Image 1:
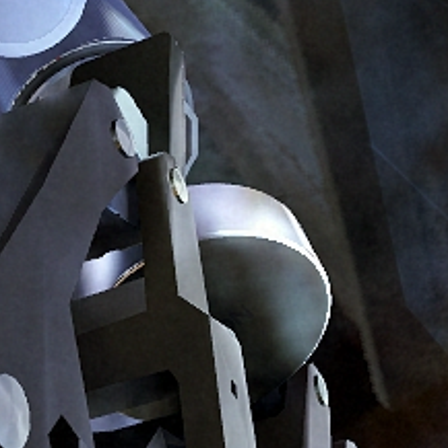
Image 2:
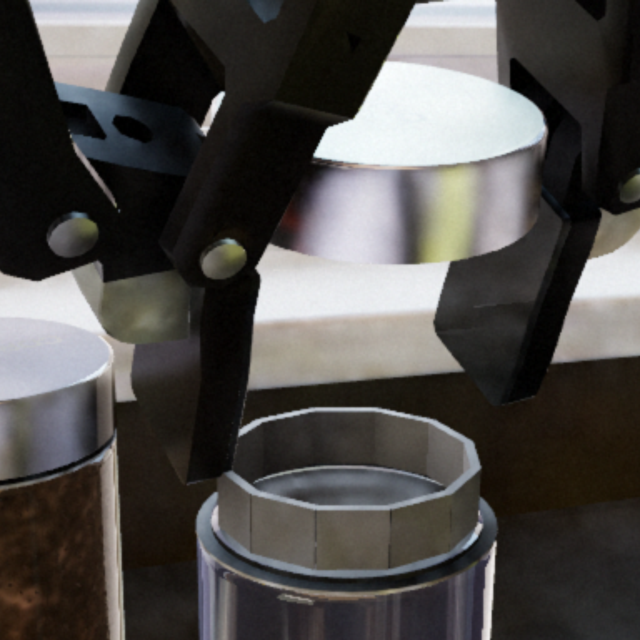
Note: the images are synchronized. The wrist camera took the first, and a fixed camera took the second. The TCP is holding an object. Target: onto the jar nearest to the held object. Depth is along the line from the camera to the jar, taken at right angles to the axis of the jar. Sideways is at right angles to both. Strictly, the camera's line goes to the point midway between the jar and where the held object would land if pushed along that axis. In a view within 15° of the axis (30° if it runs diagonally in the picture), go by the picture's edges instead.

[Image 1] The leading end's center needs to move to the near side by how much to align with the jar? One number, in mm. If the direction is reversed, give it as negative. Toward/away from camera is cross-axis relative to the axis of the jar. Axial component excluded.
3.2
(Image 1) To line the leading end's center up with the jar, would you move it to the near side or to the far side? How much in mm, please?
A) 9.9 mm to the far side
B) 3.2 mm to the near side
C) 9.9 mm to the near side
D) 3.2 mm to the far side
B
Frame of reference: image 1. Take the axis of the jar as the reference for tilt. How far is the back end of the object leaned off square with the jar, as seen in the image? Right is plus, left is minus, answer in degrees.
-9°
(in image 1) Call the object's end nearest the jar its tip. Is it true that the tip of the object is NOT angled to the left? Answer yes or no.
yes
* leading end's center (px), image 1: [191, 281]
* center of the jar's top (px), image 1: [117, 156]
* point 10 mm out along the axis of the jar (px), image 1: [133, 183]
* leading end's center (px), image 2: [376, 198]
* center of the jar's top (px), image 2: [349, 454]
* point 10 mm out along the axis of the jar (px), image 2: [350, 388]
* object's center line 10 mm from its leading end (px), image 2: [380, 126]
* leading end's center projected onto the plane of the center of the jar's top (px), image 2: [369, 451]
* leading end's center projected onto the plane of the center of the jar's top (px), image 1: [122, 166]
